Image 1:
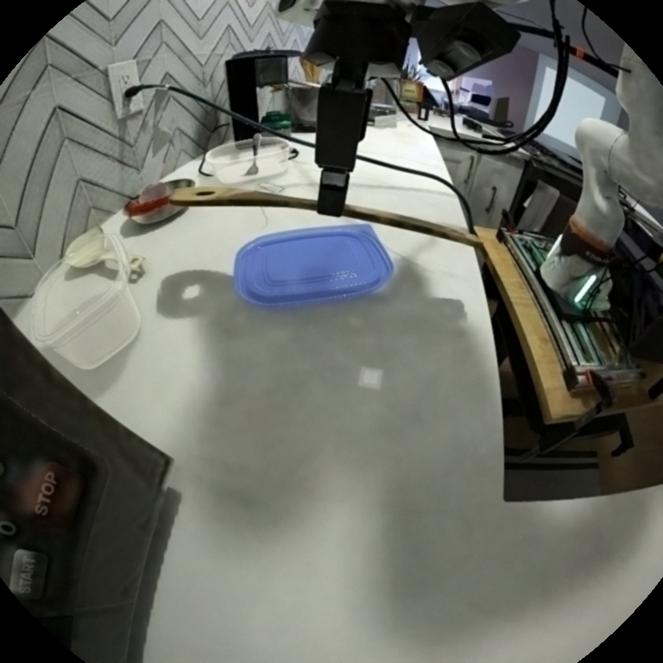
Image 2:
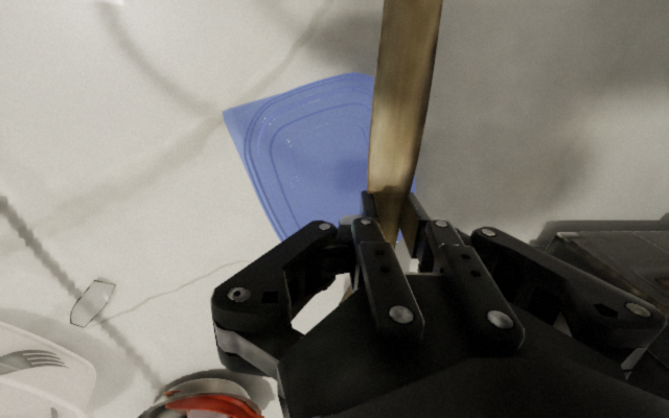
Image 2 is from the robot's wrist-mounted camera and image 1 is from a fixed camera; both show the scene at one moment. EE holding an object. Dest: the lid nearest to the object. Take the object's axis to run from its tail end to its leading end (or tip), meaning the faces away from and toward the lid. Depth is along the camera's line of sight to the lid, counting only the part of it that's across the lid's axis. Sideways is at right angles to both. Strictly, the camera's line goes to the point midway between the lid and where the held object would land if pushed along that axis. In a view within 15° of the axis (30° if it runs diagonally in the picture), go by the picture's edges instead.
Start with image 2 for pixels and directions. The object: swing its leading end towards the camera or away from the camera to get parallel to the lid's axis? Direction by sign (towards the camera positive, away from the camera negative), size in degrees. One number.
12
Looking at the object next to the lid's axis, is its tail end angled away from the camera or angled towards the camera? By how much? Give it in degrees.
Towards, 12°
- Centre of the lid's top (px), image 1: (311, 257)
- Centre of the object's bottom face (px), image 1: (313, 210)
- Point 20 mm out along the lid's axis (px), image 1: (311, 241)
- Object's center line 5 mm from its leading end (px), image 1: (313, 204)
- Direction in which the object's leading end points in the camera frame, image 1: [-0.14, 0.77, 0.62]
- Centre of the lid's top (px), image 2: (340, 188)
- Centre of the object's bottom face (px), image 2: (386, 228)
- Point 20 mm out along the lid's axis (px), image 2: (345, 201)
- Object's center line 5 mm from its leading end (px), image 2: (387, 232)
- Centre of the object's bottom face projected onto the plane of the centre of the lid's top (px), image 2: (359, 181)
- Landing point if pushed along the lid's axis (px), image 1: (314, 267)
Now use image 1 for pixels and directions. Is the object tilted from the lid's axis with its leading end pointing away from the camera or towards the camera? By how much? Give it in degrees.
Towards, 12°
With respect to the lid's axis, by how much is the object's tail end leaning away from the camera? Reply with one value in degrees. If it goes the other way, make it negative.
12
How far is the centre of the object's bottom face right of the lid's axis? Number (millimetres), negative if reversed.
2.8
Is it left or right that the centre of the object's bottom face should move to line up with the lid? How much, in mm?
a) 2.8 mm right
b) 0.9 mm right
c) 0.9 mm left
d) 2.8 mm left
d
